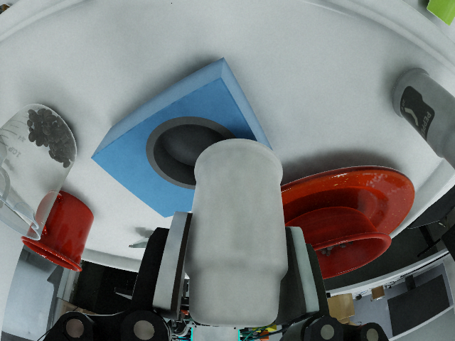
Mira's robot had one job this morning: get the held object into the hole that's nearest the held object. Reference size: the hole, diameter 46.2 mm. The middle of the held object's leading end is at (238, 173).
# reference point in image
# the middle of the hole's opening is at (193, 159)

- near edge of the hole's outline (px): (193, 124)
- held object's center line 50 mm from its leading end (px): (235, 269)
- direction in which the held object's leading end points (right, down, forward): [0.06, -0.69, 0.72]
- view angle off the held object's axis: 45 deg
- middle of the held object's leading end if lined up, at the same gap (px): (191, 172)
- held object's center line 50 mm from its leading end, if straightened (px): (240, 271)

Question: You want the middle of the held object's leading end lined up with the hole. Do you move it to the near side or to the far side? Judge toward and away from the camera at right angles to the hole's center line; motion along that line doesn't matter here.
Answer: far side

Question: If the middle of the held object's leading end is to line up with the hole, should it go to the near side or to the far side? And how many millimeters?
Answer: far side, 3 mm

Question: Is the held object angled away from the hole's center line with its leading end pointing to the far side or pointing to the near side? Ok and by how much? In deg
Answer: far side, 3 deg

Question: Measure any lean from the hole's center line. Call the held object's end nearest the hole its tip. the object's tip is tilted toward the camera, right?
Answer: no

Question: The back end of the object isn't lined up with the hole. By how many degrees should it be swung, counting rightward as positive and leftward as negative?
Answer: +3°

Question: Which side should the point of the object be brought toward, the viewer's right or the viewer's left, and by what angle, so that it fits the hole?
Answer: The viewer's left, 3°
